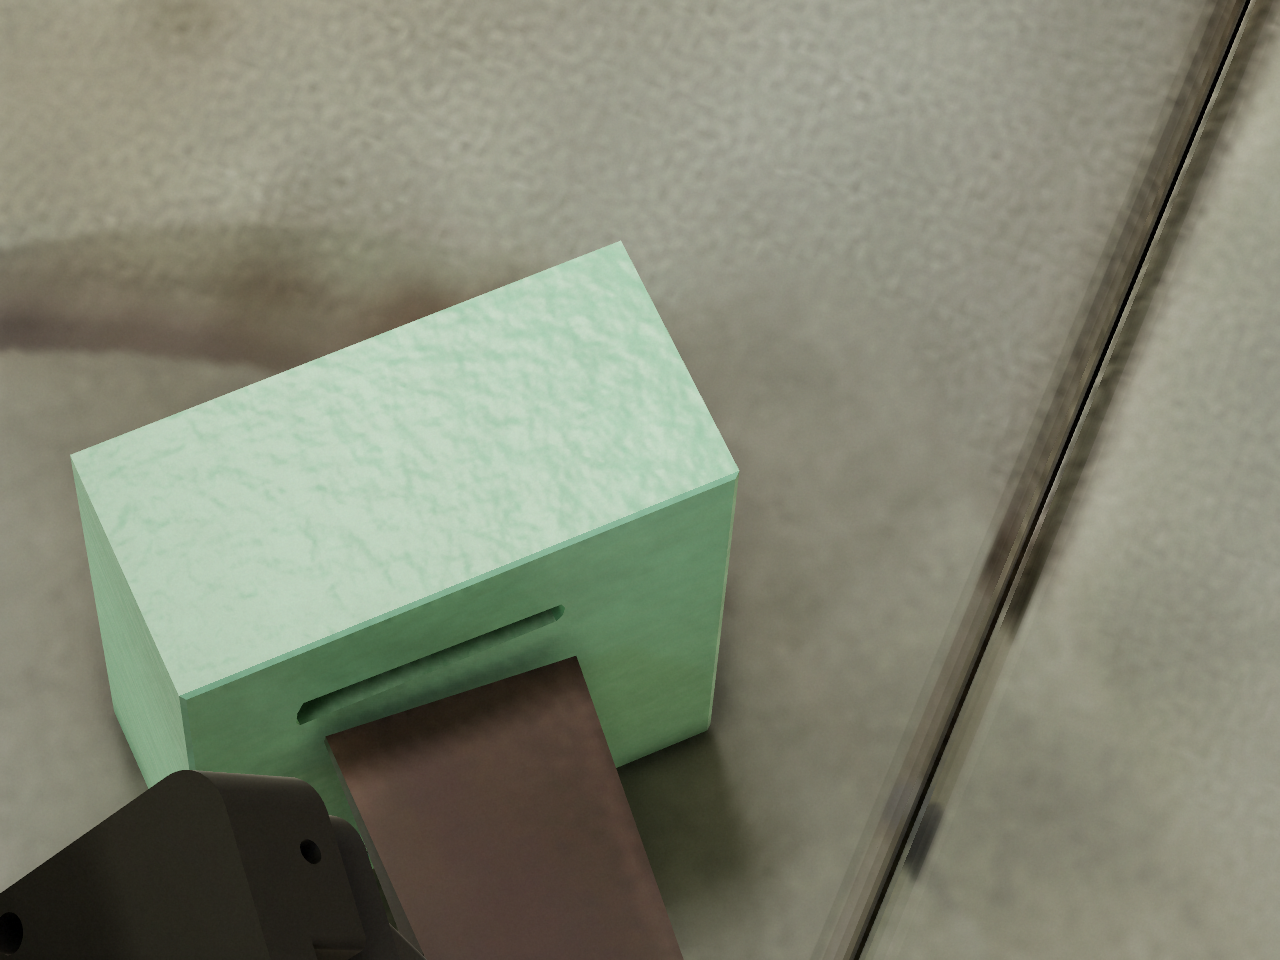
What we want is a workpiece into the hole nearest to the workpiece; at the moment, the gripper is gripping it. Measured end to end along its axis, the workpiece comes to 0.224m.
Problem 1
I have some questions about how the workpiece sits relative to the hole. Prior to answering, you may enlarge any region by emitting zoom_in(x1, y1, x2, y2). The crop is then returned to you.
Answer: zoom_in(140, 420, 680, 960)
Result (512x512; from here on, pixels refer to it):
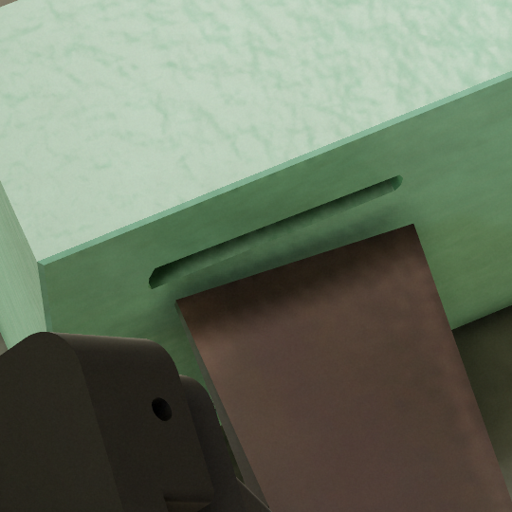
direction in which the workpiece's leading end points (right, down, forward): [-0.35, -0.87, 0.34]
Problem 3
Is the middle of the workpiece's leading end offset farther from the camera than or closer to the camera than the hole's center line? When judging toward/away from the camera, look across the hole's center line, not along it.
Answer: farther
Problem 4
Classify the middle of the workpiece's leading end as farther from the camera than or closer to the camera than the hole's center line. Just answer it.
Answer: farther
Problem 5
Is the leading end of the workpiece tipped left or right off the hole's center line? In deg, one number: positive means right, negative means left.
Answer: 5
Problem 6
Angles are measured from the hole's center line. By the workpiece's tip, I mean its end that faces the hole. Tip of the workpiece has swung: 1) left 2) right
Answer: 2
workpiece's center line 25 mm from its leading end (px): [364, 449]
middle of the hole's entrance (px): [276, 229]
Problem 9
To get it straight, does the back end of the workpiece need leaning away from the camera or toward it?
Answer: Toward the camera
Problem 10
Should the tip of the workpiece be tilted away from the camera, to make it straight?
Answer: Yes
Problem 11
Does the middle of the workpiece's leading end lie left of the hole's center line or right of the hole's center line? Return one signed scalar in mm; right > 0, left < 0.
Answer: 0
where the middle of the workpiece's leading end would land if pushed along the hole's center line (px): [286, 245]
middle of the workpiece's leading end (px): [294, 262]
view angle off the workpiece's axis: 72 degrees
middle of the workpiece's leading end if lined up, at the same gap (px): [284, 246]
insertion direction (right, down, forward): [-0.42, -0.83, 0.38]
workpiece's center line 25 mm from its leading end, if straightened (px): [378, 439]
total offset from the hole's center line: 6 mm
